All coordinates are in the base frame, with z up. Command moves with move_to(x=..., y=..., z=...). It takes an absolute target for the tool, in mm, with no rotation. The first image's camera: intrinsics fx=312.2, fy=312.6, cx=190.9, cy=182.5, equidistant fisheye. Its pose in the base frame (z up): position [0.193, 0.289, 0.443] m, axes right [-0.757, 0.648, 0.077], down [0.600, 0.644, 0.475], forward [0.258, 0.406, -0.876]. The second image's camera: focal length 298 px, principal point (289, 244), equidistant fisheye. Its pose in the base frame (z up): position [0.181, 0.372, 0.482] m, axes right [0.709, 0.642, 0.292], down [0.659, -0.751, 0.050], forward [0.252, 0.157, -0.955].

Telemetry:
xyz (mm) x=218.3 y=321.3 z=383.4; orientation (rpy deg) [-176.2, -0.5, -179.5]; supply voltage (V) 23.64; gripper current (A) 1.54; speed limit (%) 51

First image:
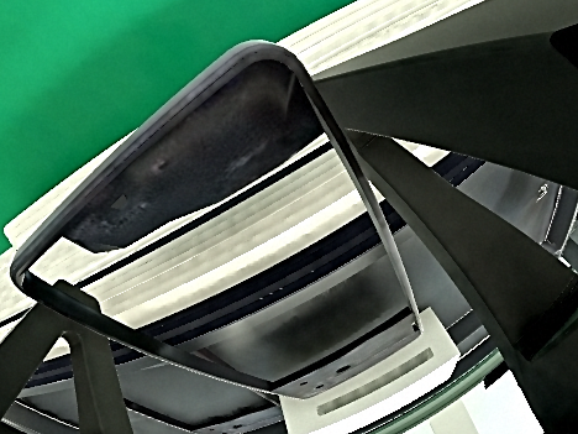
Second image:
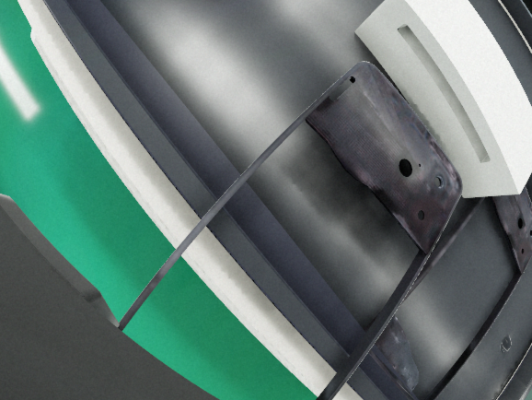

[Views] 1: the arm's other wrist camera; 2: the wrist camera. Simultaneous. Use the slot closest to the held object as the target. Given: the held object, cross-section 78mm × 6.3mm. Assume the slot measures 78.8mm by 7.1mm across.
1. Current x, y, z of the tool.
x=218.3 y=321.3 z=383.4
